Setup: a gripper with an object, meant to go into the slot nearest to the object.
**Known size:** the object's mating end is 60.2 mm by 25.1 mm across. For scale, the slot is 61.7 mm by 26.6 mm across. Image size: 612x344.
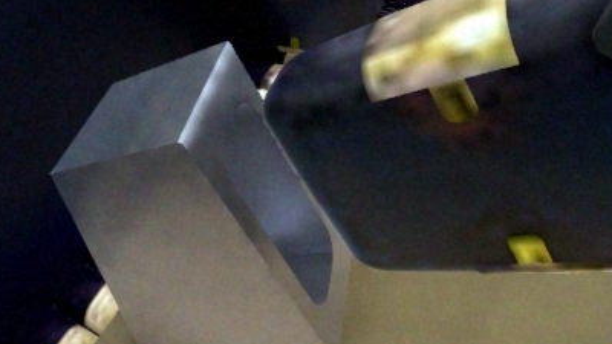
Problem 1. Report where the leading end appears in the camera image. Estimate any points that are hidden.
x=313, y=171
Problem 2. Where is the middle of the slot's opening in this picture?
x=285, y=207
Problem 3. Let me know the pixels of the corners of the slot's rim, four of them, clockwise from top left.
x=244, y=90, x=335, y=242, x=324, y=318, x=216, y=159
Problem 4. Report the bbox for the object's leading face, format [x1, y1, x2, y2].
[252, 77, 364, 262]
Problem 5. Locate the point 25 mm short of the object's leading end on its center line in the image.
x=415, y=152
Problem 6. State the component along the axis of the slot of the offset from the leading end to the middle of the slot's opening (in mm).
9.5 mm
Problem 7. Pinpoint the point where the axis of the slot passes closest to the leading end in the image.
x=320, y=203
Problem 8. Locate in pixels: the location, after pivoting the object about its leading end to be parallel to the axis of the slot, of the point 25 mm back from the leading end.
x=420, y=153
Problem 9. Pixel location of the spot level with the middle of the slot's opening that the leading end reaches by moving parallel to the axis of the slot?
x=279, y=176
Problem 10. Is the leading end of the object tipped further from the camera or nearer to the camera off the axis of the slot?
Further
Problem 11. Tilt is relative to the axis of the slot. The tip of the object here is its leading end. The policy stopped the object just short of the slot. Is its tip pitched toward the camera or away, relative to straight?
Its tip is pitched away from the camera.
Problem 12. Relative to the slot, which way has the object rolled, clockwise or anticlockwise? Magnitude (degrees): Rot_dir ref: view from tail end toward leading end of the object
Clockwise, 5 degrees
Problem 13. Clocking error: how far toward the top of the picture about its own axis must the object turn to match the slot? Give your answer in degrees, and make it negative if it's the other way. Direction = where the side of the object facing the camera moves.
-5
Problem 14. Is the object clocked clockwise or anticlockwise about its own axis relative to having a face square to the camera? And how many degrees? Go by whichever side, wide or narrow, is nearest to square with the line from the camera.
Anticlockwise, 36 degrees
